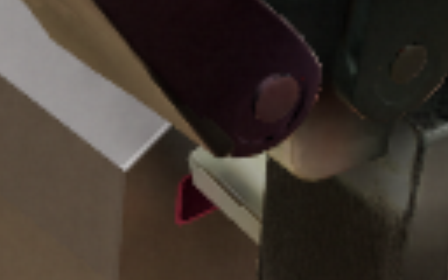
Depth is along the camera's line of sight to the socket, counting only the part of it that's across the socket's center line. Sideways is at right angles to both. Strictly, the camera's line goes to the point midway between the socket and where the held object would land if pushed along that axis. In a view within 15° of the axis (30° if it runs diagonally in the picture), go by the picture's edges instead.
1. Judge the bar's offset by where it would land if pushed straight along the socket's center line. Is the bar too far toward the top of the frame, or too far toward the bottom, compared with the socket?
Too far toward the top
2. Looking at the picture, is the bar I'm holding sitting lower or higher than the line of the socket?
higher
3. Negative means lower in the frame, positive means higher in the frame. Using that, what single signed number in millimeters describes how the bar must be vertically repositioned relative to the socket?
-3.4 mm
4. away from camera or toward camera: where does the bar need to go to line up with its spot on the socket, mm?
away from camera, 3.6 mm
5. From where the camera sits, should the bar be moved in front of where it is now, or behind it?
behind
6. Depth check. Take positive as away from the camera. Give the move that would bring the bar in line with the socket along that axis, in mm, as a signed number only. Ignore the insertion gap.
+3.6
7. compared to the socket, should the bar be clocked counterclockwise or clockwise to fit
clockwise
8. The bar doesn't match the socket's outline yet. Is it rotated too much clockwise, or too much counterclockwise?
It's rotated too much counterclockwise.
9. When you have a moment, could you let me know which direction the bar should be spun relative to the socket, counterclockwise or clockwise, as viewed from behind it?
Clockwise
